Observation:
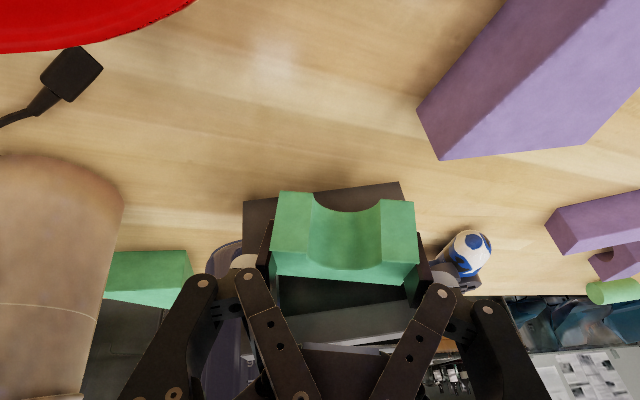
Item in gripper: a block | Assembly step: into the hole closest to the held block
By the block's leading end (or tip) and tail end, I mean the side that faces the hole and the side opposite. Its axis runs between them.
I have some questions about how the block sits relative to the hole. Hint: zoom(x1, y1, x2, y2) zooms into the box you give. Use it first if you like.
zoom(240, 160, 470, 390)
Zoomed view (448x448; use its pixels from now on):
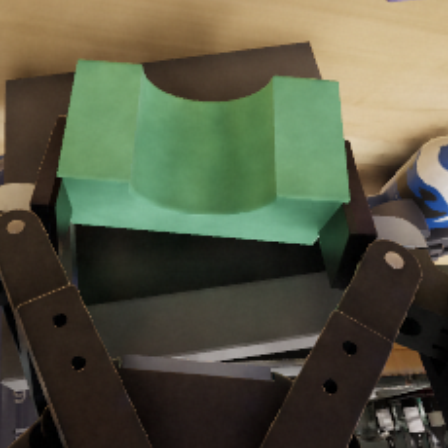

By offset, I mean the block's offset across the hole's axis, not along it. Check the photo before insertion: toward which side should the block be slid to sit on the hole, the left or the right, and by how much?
The right, 0.9 mm

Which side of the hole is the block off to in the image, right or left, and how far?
Left, 0.9 mm

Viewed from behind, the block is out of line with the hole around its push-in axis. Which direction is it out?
Clockwise

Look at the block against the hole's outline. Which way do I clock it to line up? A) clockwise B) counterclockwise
B

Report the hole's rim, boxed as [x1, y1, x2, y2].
[67, 146, 337, 307]

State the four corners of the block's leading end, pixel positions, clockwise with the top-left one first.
(86, 117), (306, 136), (313, 246), (69, 224)

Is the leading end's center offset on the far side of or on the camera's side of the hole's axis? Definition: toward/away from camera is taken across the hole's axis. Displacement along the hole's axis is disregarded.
far side

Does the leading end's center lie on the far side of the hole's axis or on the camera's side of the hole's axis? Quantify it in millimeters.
far side, 12.0 mm

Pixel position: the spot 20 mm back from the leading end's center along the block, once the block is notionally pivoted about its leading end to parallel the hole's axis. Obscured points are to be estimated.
(194, 149)

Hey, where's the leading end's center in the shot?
(193, 178)

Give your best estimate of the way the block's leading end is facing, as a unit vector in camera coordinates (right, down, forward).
[-0.03, 0.53, 0.85]

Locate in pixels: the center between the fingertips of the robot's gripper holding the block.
(199, 132)

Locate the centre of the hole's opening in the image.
(195, 221)

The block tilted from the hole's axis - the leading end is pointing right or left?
left

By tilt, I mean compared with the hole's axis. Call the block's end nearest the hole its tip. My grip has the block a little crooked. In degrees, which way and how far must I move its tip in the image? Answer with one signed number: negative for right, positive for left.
-4°

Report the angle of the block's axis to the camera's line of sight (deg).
23°

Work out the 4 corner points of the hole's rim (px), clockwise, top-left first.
(67, 177), (300, 146), (337, 269), (74, 307)

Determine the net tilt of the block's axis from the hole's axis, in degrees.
4°
